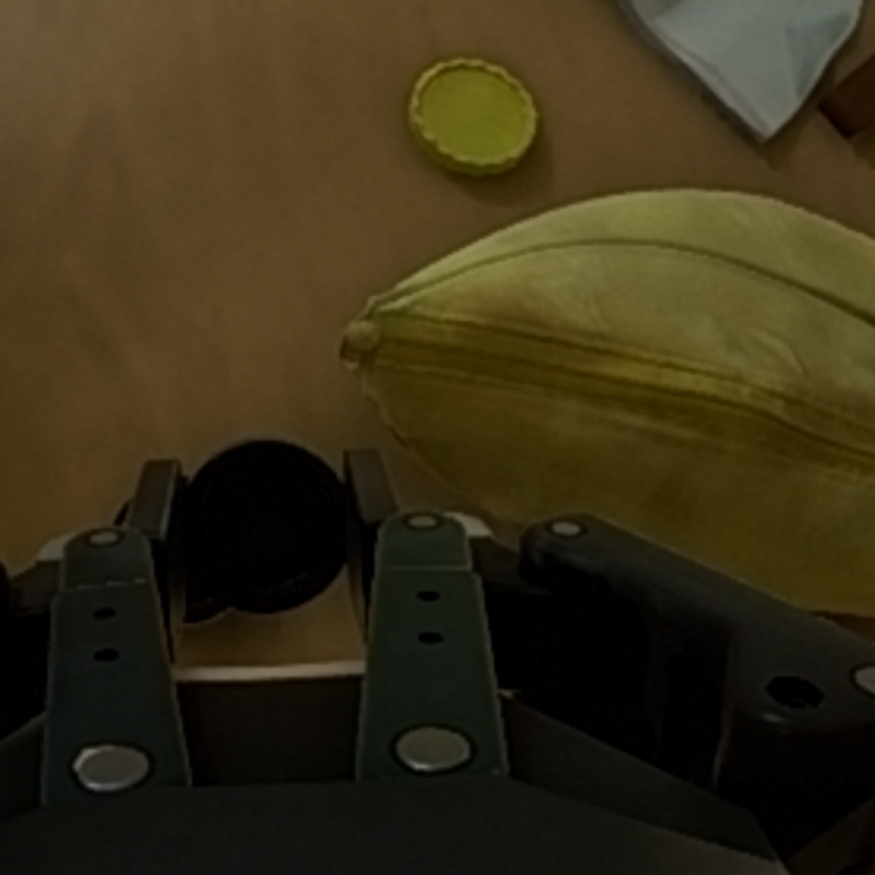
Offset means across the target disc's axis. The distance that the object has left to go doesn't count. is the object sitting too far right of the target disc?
yes

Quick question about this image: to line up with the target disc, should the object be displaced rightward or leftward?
It should be displaced leftward.

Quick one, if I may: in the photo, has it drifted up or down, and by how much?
Up, 2.6 mm

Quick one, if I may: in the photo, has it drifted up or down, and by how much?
Up, 2.6 mm

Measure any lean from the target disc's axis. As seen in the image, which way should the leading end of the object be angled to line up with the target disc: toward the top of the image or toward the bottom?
bottom

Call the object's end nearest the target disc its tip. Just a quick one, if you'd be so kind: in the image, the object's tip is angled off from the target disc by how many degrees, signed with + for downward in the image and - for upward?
-21°

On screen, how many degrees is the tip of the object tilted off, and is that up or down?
21°, up
